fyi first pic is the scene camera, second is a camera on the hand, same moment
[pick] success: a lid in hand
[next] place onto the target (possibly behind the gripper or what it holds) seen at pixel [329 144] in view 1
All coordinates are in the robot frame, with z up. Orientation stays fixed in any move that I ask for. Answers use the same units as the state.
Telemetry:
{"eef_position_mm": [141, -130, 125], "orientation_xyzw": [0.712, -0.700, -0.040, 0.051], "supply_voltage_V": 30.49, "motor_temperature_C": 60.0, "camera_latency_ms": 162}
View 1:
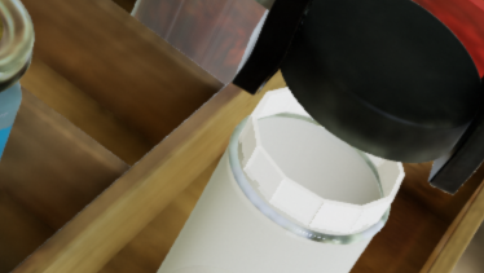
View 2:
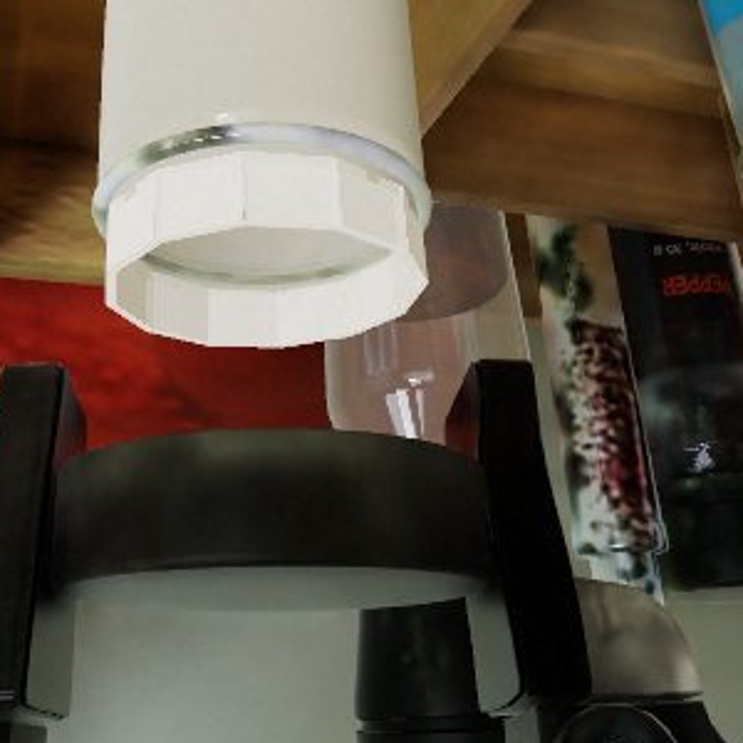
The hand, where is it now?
[141, -130, 125]
